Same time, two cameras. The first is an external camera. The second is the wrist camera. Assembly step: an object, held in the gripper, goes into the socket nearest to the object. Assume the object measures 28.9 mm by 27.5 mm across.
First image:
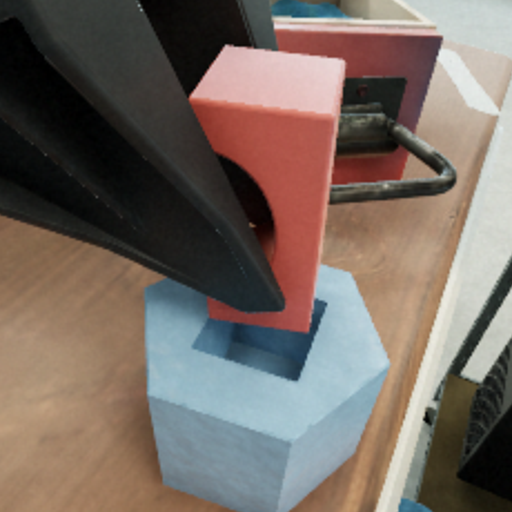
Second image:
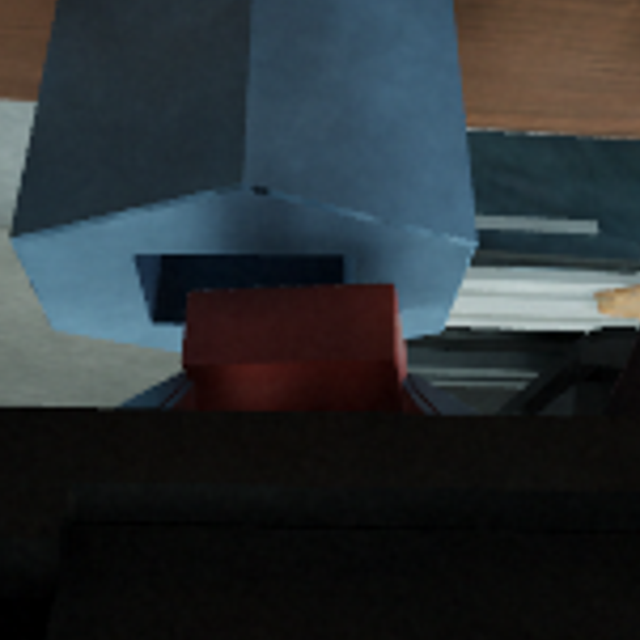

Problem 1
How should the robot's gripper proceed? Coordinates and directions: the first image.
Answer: Tilt the object's back end 3.0° to the right, pivoting on its leading end. Roll it 8.9° clockwise, as seen from its back end. Move the object 9 mm toward the viewer. Then slide it straight in.

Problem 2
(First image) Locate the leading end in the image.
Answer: [267, 290]

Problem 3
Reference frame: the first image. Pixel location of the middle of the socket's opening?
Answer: [263, 323]

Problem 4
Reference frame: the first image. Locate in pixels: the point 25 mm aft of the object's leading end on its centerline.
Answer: [269, 219]

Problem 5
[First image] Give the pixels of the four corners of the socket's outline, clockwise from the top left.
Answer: [234, 274], [328, 302], [297, 382], [190, 348]

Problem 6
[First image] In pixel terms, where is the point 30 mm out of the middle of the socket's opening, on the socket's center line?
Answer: [271, 241]

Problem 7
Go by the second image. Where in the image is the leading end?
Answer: [303, 322]

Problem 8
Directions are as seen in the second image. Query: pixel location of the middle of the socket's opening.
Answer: [247, 292]

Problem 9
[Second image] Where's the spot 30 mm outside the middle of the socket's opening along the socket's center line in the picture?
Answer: [236, 526]

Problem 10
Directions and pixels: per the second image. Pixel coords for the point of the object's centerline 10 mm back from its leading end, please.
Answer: [301, 395]

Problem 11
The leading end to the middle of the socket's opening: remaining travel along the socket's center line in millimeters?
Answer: 5 mm

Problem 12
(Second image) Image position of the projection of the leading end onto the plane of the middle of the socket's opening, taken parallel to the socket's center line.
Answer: [303, 287]

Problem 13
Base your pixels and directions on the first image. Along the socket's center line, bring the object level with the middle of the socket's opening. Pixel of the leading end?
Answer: [266, 302]

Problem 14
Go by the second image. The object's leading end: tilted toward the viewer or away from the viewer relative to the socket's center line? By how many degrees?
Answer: 2.8° away
